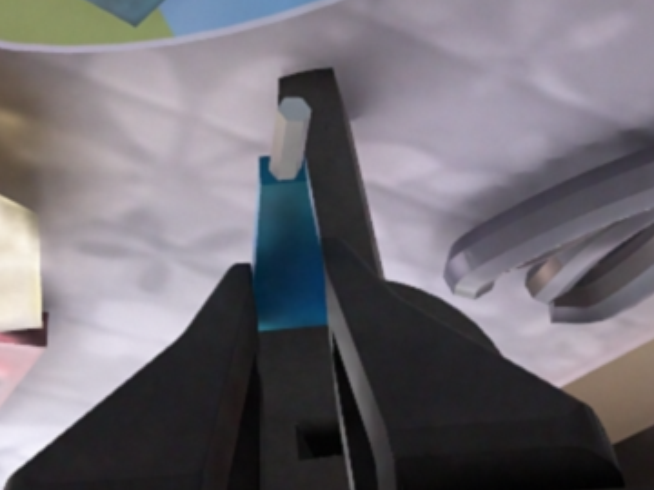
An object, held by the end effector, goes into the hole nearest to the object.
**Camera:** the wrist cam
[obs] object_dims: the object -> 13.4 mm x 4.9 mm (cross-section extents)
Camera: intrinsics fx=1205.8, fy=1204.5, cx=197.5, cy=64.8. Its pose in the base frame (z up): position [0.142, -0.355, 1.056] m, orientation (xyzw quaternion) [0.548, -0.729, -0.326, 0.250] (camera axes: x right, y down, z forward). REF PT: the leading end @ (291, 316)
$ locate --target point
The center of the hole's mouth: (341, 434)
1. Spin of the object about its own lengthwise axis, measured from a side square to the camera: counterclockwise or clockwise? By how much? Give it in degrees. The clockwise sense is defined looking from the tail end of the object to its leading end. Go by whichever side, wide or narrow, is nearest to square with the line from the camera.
Counterclockwise, 1.3°
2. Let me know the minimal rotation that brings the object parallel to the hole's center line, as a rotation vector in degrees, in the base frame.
[0, 0, 12]
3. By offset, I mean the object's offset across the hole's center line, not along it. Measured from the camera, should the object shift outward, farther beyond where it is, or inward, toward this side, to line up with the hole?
Inward
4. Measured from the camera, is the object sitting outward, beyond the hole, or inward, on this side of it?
Outward
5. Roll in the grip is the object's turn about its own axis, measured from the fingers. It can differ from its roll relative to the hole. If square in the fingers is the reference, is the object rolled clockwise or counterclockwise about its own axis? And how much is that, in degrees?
Clockwise, 1.1°
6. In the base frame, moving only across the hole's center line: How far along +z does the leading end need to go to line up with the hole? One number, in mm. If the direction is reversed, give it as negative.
+8.4
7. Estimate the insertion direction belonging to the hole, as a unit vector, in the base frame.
[-1.00, 0.00, 0.00]
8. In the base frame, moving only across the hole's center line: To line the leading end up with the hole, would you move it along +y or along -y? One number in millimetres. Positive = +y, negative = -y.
-2.3
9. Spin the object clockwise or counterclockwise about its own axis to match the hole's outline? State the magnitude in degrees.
Counterclockwise, 0.8°
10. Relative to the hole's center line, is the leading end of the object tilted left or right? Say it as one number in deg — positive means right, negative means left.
-11.1
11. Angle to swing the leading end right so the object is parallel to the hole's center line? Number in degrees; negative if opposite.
+11.1
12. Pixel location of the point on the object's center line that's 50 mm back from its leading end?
(284, 121)
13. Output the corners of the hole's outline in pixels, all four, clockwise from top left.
(294, 420), (384, 407), (390, 448), (297, 460)
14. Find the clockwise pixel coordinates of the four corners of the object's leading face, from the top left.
(249, 305), (332, 301), (334, 328), (250, 331)
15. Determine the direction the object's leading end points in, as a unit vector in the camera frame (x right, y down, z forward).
[0.08, 0.66, 0.74]
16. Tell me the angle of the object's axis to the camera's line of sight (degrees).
29.9°
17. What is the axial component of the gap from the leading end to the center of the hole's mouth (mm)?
27.1 mm
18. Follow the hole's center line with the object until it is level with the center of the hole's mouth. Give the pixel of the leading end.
(324, 390)
